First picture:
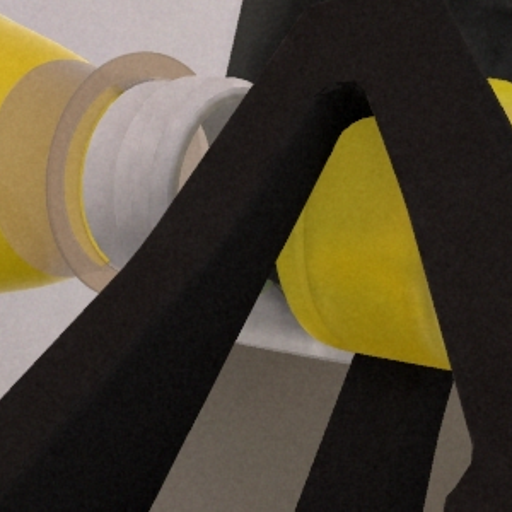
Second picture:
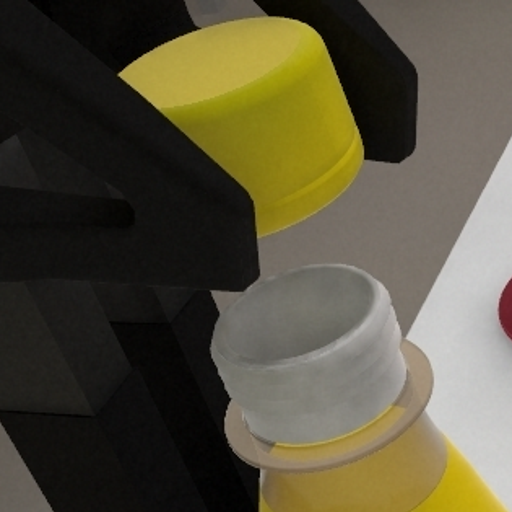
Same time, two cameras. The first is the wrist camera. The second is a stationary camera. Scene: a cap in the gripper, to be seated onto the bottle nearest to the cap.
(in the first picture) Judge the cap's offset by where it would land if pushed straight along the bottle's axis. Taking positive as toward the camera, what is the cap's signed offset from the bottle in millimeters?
+3 mm

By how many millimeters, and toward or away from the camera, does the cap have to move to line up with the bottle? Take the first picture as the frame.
3 mm away from the camera.
